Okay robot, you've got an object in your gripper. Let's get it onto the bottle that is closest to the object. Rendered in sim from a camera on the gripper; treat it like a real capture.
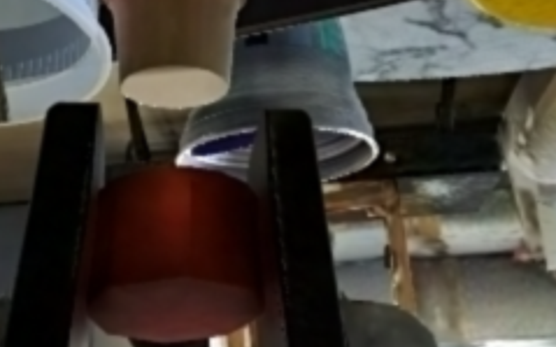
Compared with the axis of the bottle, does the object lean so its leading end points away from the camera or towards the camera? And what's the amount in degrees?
away, 13 degrees

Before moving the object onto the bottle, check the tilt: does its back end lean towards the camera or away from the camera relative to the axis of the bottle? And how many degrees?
towards, 13 degrees

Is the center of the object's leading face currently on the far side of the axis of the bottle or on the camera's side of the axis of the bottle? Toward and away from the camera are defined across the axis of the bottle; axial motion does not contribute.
camera's side

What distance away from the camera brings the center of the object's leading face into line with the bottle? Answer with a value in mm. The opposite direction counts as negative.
4.7

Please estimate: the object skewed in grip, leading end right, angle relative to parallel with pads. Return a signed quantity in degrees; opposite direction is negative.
0

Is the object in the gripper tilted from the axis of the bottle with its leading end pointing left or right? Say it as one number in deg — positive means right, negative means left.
0
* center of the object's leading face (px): [175, 209]
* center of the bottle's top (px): [174, 88]
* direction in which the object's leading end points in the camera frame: [-0.04, -0.74, 0.67]
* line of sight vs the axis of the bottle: 67 degrees

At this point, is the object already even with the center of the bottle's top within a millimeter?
no
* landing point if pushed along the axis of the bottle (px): [176, 77]
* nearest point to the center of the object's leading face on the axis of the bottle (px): [173, 216]
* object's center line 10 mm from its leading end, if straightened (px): [175, 282]
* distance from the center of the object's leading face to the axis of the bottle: 4.7 mm
